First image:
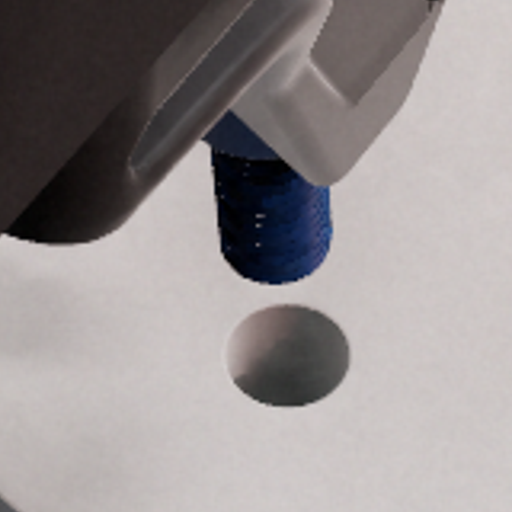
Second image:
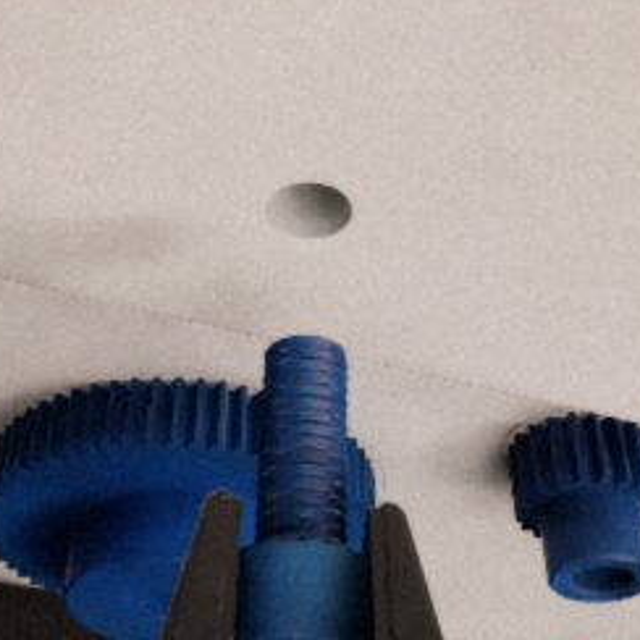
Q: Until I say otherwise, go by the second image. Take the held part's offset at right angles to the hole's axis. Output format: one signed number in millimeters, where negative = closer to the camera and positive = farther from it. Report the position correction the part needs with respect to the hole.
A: -1.8
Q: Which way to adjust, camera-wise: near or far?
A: Near.
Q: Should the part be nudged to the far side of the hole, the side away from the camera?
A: No
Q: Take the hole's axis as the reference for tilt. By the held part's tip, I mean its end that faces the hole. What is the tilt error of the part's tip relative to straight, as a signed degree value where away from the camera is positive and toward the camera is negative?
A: -4°
